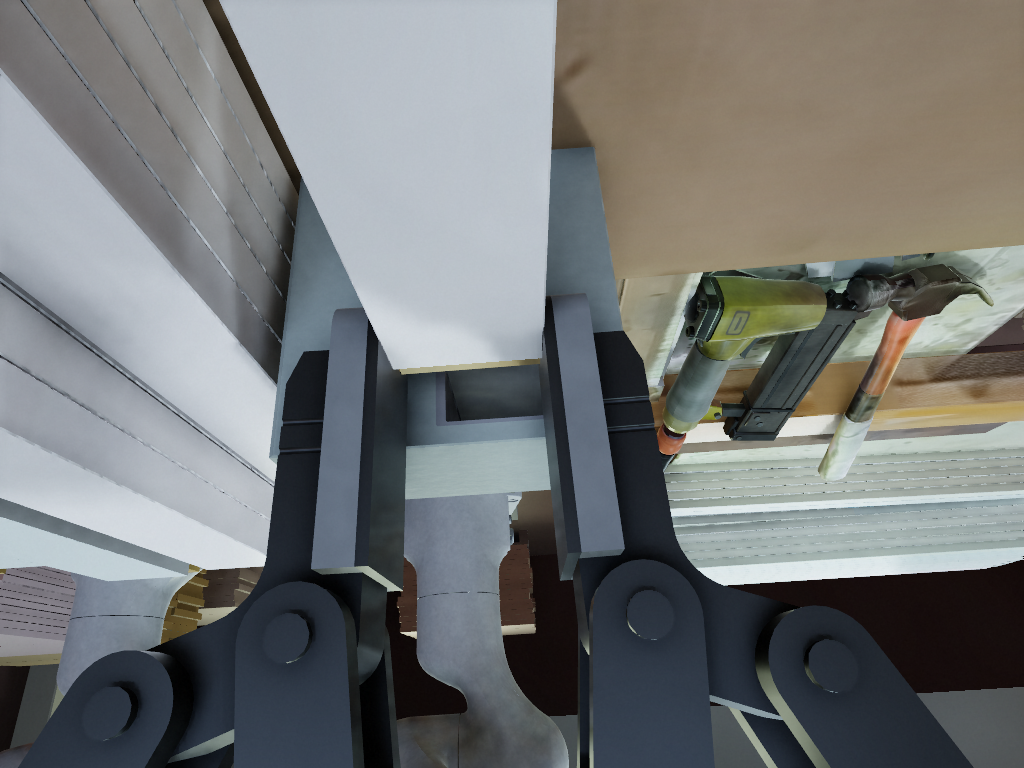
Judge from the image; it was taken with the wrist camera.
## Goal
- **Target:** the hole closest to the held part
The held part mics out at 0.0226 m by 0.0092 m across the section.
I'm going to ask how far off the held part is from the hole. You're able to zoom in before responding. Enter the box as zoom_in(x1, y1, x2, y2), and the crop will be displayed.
zoom_in(40, 0, 610, 570)
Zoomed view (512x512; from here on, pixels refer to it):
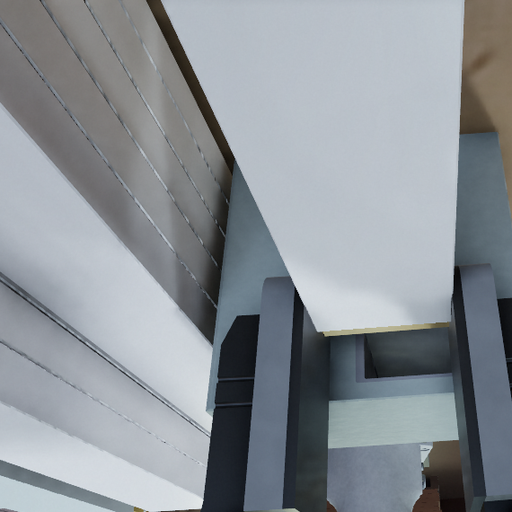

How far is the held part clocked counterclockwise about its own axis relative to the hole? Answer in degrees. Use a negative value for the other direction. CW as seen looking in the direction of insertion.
1

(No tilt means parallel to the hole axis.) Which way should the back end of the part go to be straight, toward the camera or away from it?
Away from the camera, by 2°.

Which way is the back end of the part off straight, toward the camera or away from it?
Toward the camera, by 2°.

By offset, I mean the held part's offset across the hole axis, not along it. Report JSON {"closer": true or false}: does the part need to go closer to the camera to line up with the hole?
{"closer": true}

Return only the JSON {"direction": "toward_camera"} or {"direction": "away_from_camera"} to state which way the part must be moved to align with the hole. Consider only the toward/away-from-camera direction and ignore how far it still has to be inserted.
{"direction": "toward_camera"}
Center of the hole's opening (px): (425, 350)
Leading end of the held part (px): (386, 320)
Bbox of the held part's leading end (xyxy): [323, 303, 450, 337]
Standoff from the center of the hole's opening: 8.4 mm
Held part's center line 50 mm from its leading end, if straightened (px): (337, 86)
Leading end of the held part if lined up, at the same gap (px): (423, 330)
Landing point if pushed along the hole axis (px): (390, 340)
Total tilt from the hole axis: 2 deg
